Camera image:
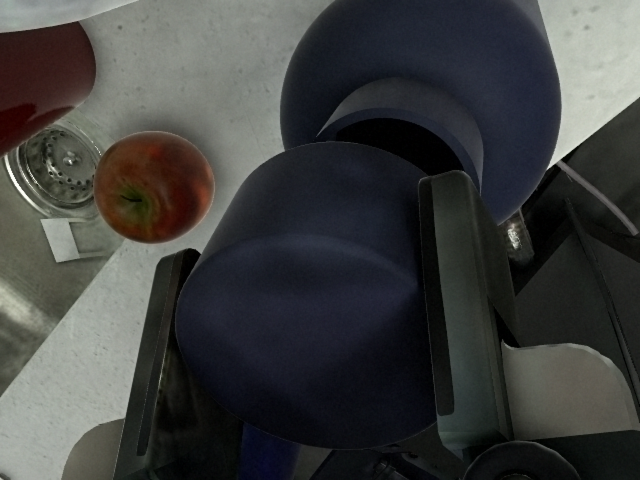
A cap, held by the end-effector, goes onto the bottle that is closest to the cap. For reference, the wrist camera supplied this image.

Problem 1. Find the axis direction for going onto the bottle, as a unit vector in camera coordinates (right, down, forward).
[0.25, -0.49, 0.84]
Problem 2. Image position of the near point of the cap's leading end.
[384, 147]
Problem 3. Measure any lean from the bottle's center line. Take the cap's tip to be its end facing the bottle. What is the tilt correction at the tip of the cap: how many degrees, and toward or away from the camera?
4° away from the camera
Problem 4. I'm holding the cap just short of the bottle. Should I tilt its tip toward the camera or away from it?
Away from the camera.
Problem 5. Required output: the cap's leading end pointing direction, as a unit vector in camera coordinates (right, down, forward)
[0.19, -0.58, 0.80]
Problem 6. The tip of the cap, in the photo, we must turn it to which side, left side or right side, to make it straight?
right
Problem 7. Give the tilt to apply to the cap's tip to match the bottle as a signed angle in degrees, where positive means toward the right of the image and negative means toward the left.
+5°
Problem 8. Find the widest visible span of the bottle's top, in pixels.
185 px
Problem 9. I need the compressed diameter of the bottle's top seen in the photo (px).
164 px
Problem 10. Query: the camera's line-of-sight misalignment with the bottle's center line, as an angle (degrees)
27 deg
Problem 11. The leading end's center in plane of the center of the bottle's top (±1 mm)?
No
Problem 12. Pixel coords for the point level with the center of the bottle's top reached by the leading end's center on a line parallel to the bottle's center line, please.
[363, 202]
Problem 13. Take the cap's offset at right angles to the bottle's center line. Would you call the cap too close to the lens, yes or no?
No
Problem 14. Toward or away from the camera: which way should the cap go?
Toward the camera
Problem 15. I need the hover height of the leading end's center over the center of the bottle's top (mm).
18 mm
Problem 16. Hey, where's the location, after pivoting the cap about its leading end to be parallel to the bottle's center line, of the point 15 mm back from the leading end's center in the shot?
[323, 294]
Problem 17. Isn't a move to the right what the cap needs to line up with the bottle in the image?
Yes
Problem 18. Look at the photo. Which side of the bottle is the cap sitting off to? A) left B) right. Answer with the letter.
A
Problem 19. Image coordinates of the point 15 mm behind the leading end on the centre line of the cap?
[329, 302]
